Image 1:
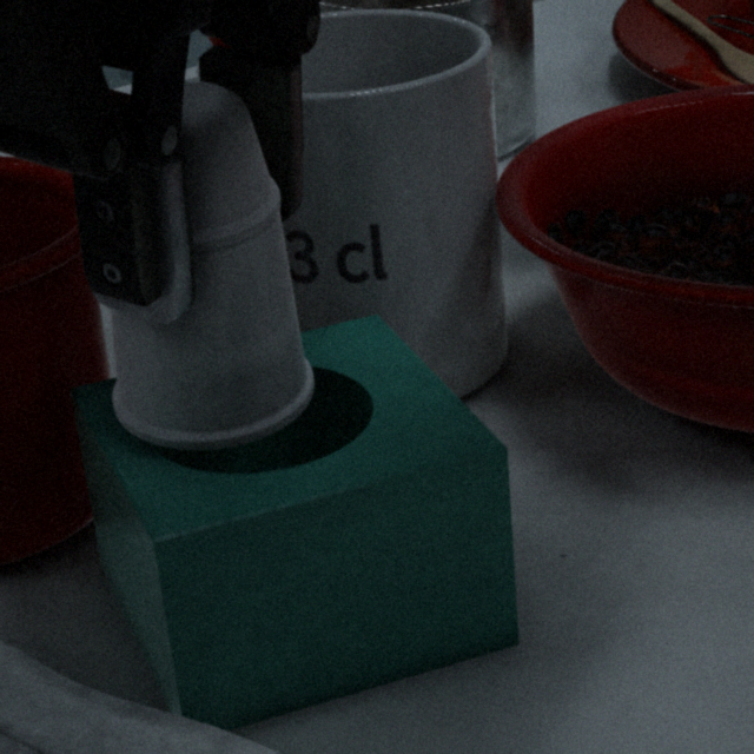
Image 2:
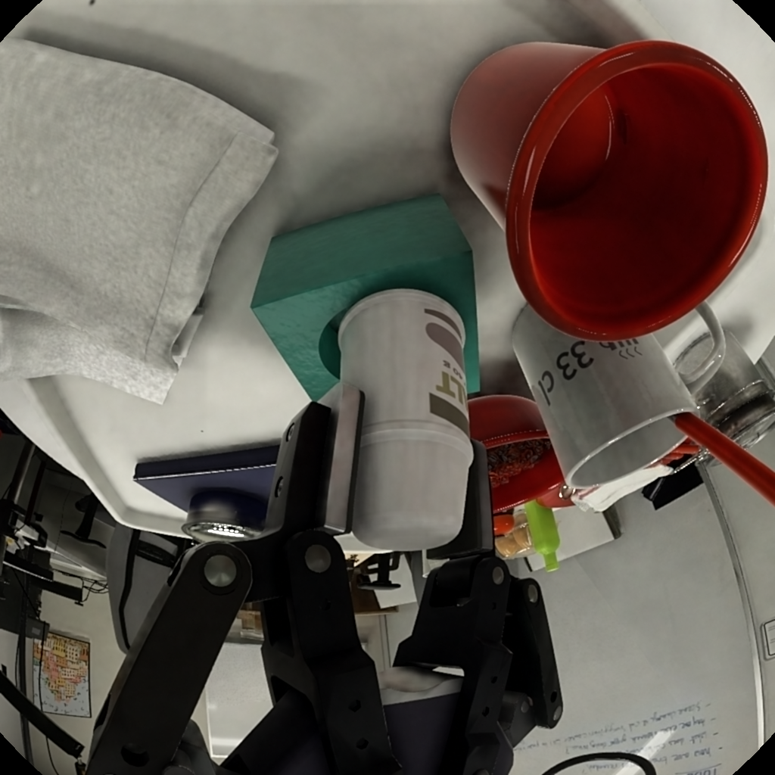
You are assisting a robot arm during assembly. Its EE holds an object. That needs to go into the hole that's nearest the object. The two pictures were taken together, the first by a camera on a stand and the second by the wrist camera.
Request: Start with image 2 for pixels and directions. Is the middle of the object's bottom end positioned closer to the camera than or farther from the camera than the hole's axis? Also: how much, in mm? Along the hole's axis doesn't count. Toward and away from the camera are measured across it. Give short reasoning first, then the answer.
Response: Image 2: leading end at [401, 338], hole at [384, 348]
Image 1: leading end at [214, 393], hole at [260, 416]
Let g be the gap along the axis, d the offset away from image 2's camera, and s the offset to the right in image 2
s ≈ 6.8 mm
In image 2 it looks -3.1 mm out along the axis: 0.72 g + 0.69 d - 0.02 s = -3.1
In image 1 it looks -9.7 mm across the axis (right is positive): 0.99 d - 0.15 s = -9.7
Solving: g = 4.3 mm, d = -8.8 mm
So: 8.8 mm closer
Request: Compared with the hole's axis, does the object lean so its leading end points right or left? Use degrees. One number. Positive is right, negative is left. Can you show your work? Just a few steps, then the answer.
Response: Leading end at [401, 338]
50 mm back along its center line: [405, 466]
If it were straight, that would be at [422, 464]
The difference has a component of 18.0 px left
At about 3.58 px/mm, that's 18.0 / 3.58 = 5.0 mm
Its tail end leans asin(5.0 / 50) = 6° that way, so its leading end points right
So: 6
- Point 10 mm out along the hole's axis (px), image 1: [255, 376]
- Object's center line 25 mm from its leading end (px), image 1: [202, 298]
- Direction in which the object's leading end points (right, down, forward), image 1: [0.06, 0.84, 0.54]
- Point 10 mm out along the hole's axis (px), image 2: [387, 368]
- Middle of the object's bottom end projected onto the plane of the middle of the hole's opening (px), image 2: [400, 330]
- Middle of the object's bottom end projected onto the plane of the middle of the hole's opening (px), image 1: [216, 410]
